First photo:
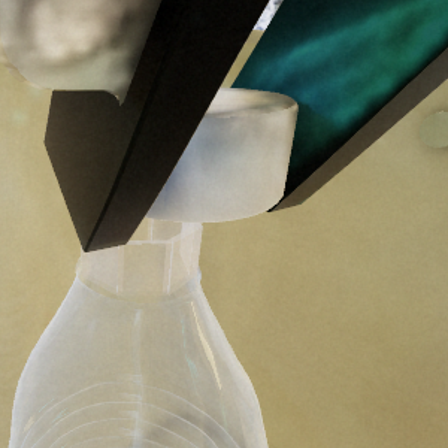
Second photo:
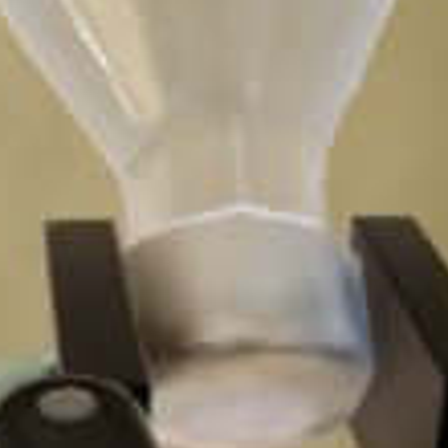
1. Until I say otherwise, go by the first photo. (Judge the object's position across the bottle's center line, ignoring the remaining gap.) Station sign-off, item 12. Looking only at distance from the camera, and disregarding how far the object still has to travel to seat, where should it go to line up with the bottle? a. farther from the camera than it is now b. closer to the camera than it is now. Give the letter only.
a
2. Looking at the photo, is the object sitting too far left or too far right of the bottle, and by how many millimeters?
Too far right, 7.1 mm
